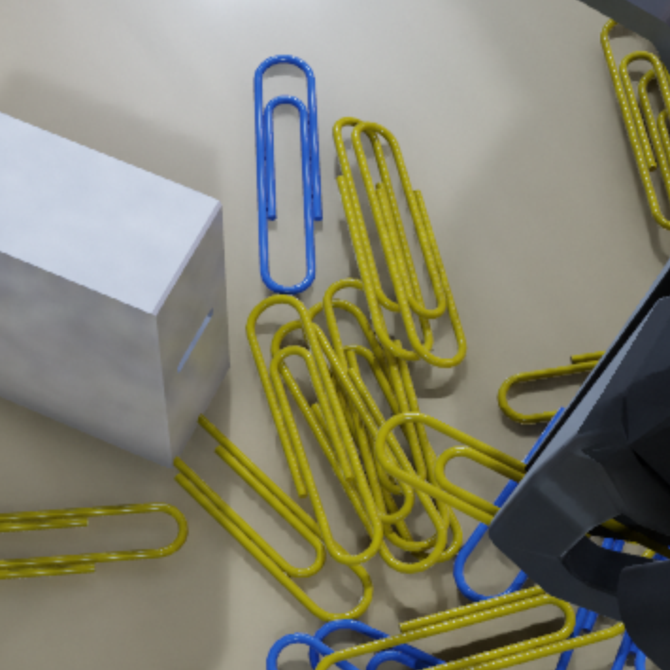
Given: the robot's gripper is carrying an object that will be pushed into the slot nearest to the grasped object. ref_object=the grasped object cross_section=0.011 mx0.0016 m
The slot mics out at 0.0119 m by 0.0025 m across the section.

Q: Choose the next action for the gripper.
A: Tilt the object's tail end 4° up in the image and 3° away from the camera, pivoting on its leading end. Roll it 3° clockwise, as seen from its tail end. Shift the object 1.8 mm up in the image and 5.5 mm away from the camera. Then guide it straight in.
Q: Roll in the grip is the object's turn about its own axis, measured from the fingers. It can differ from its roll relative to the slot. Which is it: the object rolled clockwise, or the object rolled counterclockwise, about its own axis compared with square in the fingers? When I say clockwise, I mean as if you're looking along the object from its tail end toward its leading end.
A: counterclockwise
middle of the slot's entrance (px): (195, 340)
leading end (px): (379, 429)
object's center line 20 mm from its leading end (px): (502, 492)
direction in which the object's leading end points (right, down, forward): [-0.88, -0.43, 0.21]
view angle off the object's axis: 78°
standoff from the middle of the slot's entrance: 31.5 mm
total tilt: 5°
